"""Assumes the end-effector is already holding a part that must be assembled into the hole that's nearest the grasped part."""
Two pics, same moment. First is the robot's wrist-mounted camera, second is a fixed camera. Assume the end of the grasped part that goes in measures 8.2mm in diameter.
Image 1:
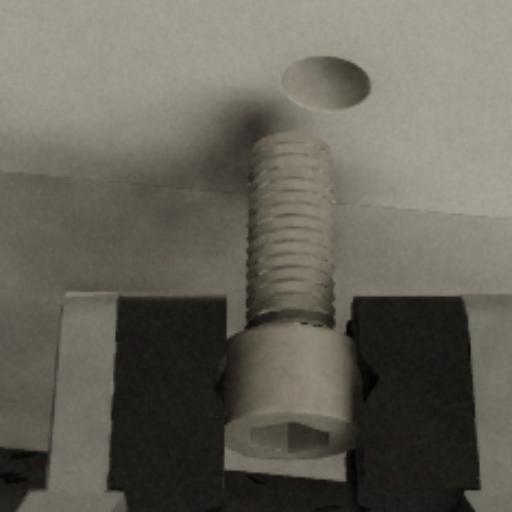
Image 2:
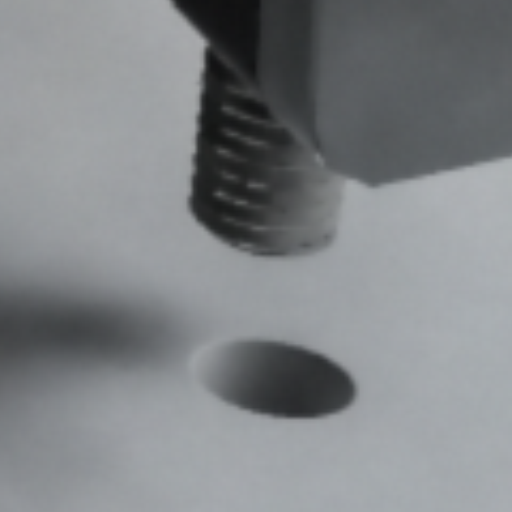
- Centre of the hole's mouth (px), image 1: [325, 85]
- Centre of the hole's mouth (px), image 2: [274, 376]
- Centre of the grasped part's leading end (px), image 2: [263, 221]
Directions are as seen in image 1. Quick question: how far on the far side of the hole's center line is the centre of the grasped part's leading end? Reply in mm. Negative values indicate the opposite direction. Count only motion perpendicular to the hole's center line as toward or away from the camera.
0.3
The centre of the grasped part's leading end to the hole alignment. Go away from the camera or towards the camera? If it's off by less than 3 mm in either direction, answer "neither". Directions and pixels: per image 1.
neither
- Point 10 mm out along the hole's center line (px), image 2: [299, 219]
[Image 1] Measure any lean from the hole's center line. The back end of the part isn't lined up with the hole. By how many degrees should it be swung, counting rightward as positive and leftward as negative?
-4°
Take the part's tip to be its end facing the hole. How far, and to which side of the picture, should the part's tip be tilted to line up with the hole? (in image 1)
4° to the right
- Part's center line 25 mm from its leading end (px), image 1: [290, 401]
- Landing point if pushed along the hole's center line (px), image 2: [243, 352]
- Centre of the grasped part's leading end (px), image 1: [290, 153]
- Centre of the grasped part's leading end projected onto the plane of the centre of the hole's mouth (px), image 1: [297, 84]
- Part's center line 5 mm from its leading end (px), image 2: [273, 143]
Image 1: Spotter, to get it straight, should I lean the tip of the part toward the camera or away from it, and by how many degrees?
Away from the camera, 5°
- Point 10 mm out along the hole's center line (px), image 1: [319, 167]
